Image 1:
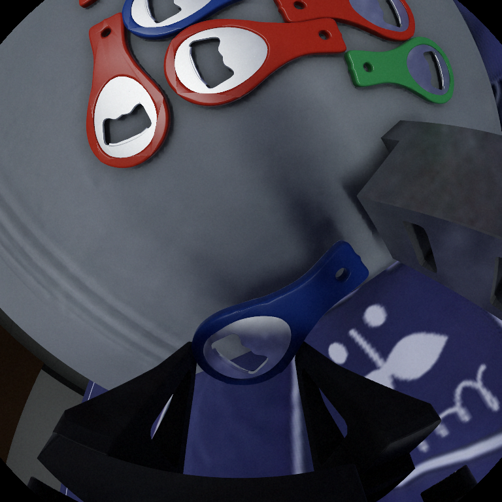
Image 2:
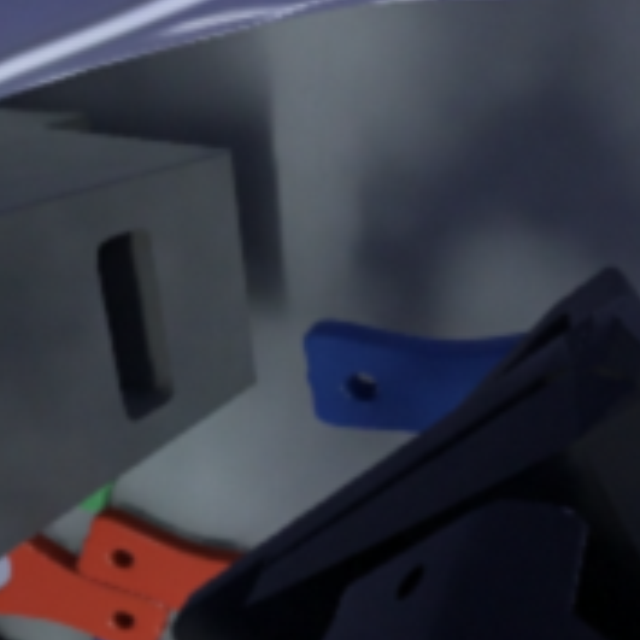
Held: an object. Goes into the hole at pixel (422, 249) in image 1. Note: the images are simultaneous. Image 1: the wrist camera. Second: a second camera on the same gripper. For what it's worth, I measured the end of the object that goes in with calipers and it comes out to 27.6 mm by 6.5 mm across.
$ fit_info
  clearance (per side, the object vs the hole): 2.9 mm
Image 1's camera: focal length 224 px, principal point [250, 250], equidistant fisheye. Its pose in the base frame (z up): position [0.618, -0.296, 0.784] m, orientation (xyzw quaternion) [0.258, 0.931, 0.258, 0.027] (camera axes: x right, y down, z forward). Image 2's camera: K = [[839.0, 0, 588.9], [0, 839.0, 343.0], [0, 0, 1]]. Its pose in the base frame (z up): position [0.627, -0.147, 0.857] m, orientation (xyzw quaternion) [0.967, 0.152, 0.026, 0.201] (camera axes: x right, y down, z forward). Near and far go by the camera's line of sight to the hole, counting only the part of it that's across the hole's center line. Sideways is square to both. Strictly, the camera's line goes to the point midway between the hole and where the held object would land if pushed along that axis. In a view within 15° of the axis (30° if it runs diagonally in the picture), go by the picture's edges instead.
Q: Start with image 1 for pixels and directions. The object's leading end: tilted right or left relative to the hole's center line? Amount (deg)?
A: right, 7°
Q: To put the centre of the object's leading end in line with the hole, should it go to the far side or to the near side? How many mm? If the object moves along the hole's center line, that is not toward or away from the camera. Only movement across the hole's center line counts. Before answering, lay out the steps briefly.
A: Image 1: leading end at [358, 255], hole at [422, 249]
Image 2: leading end at [310, 370], hole at [137, 327]
Let g be the gap along the axis, d the offset away from image 1's camera, and s the offset to the right in image 1
s ≈ -21.6 mm
In image 1 it looks 18.9 mm out along the axis: 0.91 g + 0.41 d + 0.05 s = 18.9
In image 2 it looks 2.7 mm across the axis (down is positive): -0.98 d - 0.18 s = 2.7
Solving: g = 21.4 mm, d = 1.2 mm
Answer: near side, 1.2 mm
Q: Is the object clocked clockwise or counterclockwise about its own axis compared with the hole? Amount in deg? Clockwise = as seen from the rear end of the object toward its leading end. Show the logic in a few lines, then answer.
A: Across its leading end, its midline runs from [345, 238] to [369, 270]
Matched to the hole, that would run from [348, 239] to [366, 268]
So it's rolled about 11° counterclockwise
Answer: counterclockwise, 11°
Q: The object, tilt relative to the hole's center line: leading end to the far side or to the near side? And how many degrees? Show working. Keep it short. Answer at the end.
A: If it were straight, the object would be seen about 77° from end-on
It's seen about 80° from end-on
Its rear end leans 80 - 77 = 3° to the far side, so its leading end points to the near side
Answer: near side, 3°
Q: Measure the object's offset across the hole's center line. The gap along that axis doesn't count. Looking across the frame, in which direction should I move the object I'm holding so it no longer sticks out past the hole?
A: To the right.
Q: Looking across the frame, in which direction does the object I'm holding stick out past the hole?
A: To the left.
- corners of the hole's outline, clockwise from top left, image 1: [401, 219], [424, 227], [438, 274], [419, 265]
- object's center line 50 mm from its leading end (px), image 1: [274, 327]
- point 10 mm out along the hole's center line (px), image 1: [410, 266]
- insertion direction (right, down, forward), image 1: [0.67, -0.74, -0.07]
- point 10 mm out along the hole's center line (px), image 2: [187, 335]
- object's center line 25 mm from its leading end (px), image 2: [436, 389]
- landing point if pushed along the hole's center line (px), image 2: [213, 353]
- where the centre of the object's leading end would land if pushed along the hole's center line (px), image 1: [385, 220]
